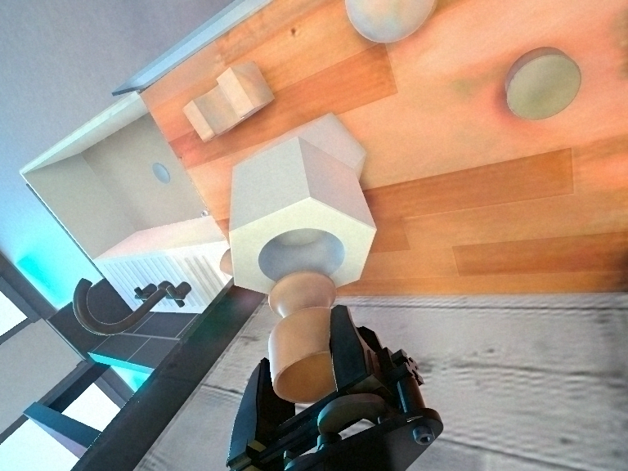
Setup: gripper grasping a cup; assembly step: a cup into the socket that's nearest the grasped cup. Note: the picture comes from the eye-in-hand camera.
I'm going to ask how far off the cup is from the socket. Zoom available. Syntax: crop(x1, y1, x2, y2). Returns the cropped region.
crop(180, 110, 450, 380)
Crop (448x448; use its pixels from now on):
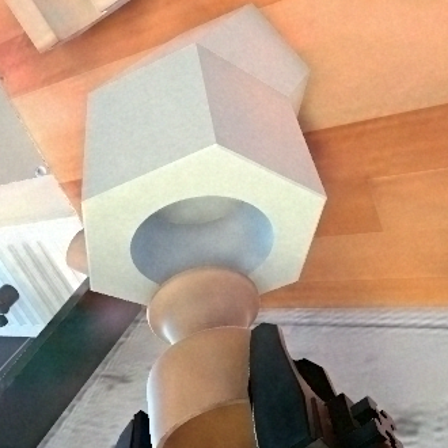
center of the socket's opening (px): (203, 247)
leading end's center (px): (204, 307)
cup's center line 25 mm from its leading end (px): (215, 361)
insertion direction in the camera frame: [-0.14, -0.71, 0.69]
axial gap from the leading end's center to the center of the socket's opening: 4 mm
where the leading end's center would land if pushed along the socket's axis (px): (202, 299)
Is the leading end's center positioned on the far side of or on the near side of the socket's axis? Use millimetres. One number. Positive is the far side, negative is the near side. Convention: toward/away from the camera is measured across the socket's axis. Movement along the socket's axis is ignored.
31
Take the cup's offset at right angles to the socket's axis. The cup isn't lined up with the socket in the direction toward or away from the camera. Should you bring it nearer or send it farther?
Nearer
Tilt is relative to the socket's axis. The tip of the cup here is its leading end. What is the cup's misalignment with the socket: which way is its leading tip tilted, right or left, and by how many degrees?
Left, 3.2 degrees
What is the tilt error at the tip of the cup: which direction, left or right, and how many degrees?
Left, 3.2°
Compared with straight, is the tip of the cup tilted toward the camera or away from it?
The tip is tilted 9.5° away from the camera.
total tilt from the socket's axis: 10.0°
